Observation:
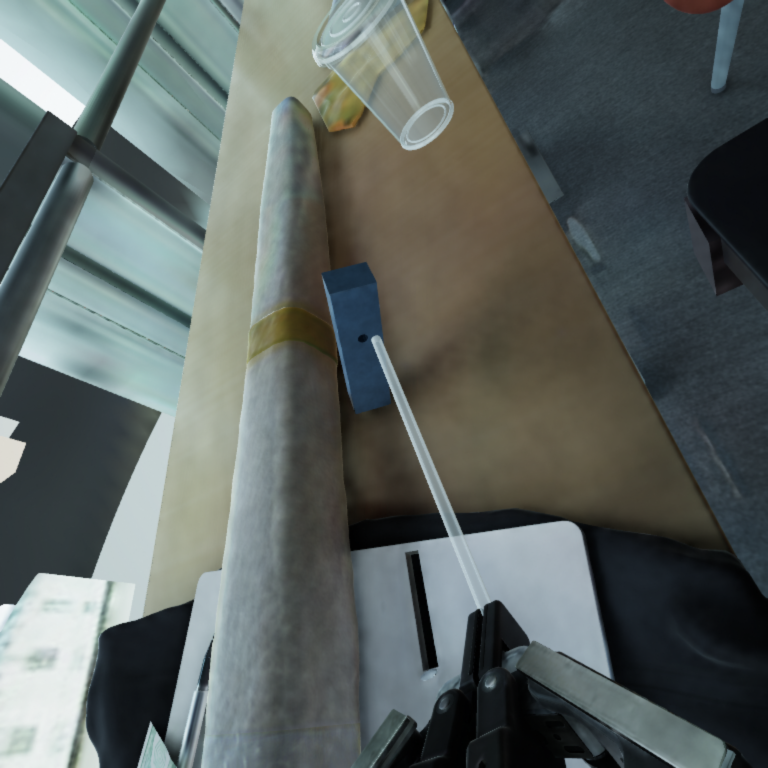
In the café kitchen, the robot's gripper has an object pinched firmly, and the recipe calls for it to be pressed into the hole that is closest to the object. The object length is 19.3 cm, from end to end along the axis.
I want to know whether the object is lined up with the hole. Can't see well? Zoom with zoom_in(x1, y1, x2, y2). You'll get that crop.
zoom_in(330, 290, 430, 390)
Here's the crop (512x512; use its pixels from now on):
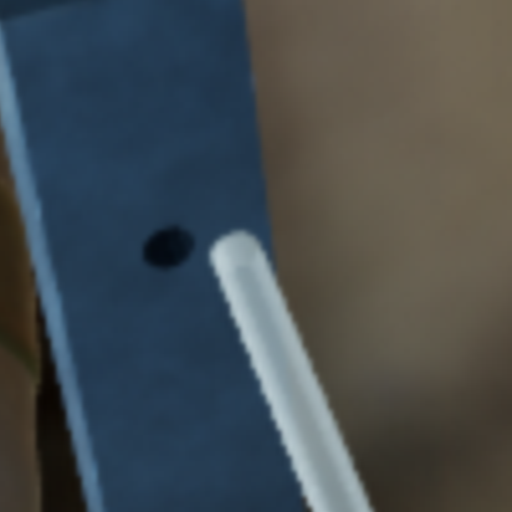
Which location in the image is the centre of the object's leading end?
[235, 251]
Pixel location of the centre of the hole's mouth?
[168, 248]
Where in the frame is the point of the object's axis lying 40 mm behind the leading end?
[332, 488]
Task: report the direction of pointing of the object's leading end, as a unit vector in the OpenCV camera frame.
[-0.28, -0.71, 0.65]
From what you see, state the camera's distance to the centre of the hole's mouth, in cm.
29.8 cm
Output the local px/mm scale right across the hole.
8.1
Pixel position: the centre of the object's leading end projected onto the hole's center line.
[188, 295]
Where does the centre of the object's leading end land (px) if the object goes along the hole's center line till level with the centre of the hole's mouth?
[215, 204]
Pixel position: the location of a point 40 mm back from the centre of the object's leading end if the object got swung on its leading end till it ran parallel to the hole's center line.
[338, 483]
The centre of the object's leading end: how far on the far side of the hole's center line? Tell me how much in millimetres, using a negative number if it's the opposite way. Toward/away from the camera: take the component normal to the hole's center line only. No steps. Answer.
-3.6
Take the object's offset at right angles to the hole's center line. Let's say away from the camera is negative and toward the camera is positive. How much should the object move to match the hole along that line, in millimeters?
-3.6 mm
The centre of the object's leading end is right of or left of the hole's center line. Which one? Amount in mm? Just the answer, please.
right, 7.4 mm
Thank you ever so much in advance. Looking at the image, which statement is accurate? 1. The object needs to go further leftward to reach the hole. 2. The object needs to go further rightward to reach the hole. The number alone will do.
1
